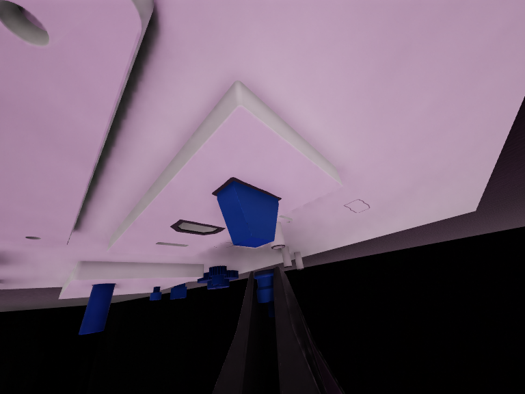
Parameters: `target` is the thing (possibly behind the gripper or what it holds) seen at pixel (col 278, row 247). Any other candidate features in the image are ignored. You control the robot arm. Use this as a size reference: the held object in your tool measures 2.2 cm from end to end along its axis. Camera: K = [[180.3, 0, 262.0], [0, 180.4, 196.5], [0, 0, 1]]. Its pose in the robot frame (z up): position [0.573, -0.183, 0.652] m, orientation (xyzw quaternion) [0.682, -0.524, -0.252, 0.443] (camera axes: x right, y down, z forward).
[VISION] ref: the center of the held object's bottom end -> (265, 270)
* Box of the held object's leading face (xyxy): [253, 268, 277, 272]
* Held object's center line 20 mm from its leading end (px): (271, 312)
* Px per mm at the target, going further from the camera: 0.4
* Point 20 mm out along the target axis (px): (284, 285)
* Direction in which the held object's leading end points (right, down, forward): [-0.15, -0.89, 0.43]
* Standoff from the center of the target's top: 11.5 mm
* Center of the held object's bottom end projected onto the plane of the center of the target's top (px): (262, 249)
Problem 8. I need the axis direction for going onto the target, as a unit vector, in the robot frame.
[0.00, 0.00, -1.00]
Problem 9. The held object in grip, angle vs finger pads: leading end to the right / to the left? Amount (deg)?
0°
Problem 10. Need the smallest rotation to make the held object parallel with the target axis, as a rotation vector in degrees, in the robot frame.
[-3, 3, 0]
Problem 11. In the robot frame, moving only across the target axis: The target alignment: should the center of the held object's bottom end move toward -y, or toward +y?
-y
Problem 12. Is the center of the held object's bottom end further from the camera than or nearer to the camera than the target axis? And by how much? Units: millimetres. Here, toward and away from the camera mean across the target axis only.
Unclear from this view: probably between 4.0 mm nearer and 7.0 mm further. A closer look or another angle would help.
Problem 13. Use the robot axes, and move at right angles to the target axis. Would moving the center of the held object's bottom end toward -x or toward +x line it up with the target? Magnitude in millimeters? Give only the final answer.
+x, 2.9 mm
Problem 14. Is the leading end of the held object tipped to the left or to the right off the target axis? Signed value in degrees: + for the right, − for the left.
-1
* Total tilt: 4°
